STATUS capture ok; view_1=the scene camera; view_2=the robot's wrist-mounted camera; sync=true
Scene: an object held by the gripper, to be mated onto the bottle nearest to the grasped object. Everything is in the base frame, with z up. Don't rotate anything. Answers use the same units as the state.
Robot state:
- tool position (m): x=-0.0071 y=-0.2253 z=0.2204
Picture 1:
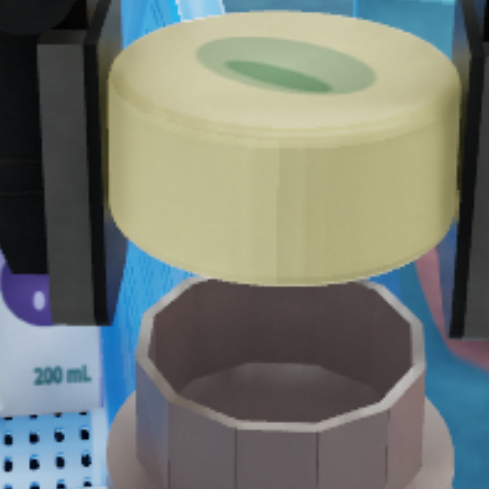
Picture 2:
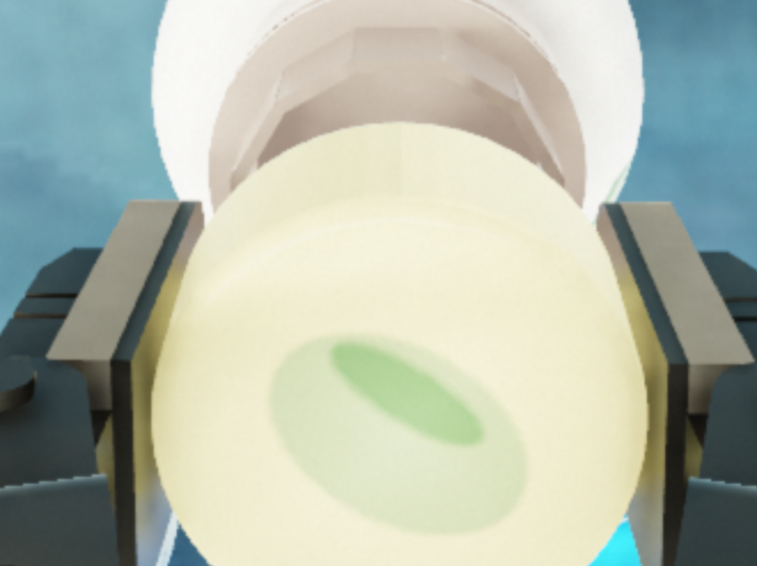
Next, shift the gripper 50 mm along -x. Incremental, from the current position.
x=-0.0500 y=0.0000 z=0.0000
